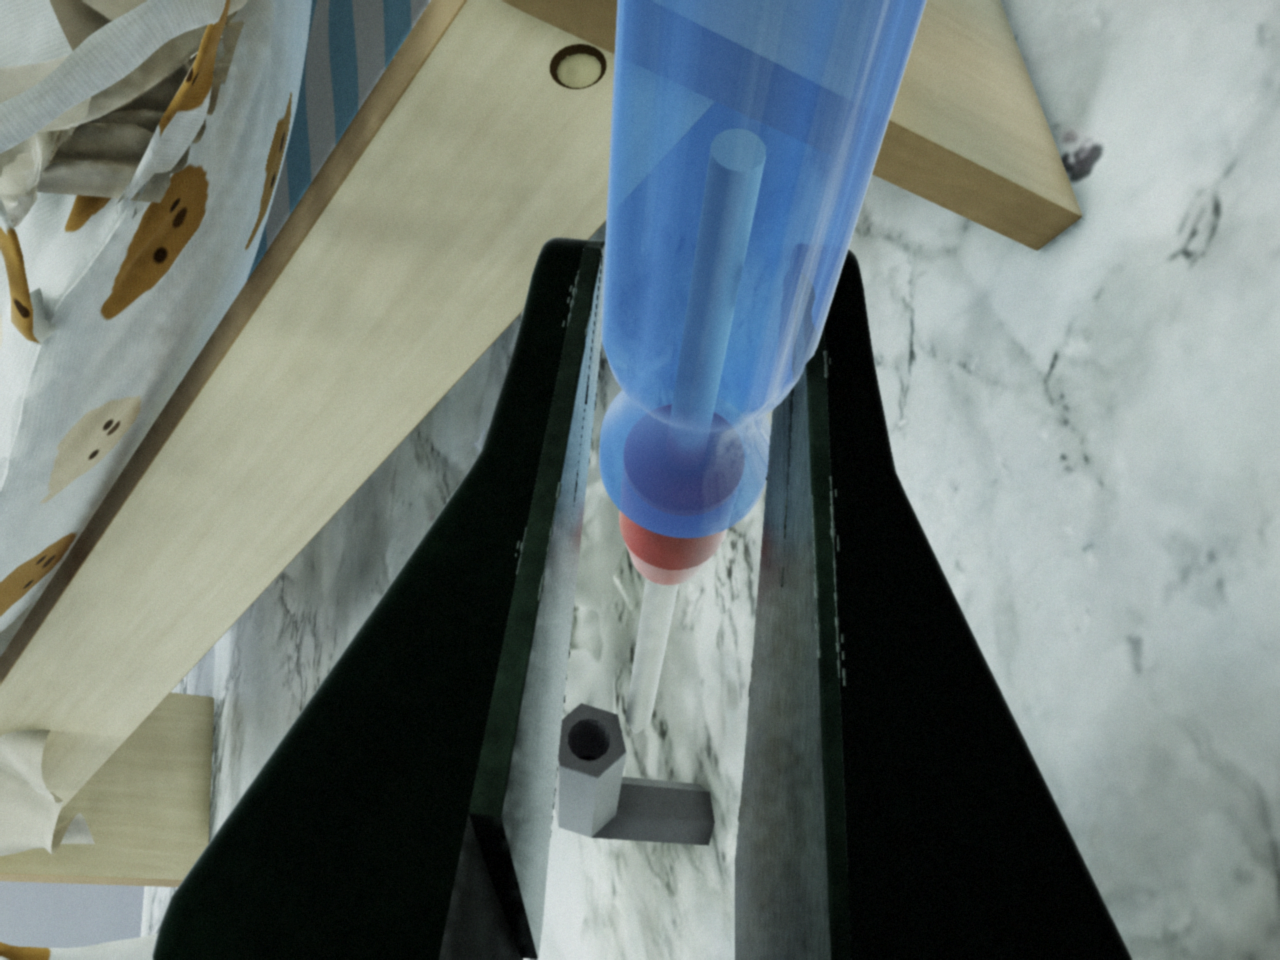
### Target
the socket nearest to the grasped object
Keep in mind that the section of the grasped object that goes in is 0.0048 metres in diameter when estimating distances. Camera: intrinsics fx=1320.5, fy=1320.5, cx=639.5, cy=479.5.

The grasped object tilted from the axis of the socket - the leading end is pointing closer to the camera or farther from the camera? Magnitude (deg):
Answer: 0°
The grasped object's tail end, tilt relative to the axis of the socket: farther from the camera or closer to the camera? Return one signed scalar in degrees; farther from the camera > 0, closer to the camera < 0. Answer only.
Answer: 0
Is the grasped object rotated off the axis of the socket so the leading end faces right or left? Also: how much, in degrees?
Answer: 0°
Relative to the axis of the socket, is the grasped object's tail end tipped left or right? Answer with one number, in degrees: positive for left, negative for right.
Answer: 0
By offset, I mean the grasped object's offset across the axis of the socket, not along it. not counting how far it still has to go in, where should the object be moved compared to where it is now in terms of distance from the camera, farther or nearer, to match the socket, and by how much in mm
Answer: nearer, 2 mm
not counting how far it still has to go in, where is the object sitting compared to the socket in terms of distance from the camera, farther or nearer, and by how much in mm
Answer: farther, 2 mm
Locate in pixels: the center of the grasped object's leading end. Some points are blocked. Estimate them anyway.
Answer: (636,729)
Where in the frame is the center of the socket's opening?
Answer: (589,739)
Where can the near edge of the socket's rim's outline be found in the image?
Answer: (586,760)
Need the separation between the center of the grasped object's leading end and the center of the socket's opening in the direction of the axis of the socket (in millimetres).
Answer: 2
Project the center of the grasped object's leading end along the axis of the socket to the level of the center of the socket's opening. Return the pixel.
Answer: (635,733)
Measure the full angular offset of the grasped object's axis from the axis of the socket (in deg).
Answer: 0
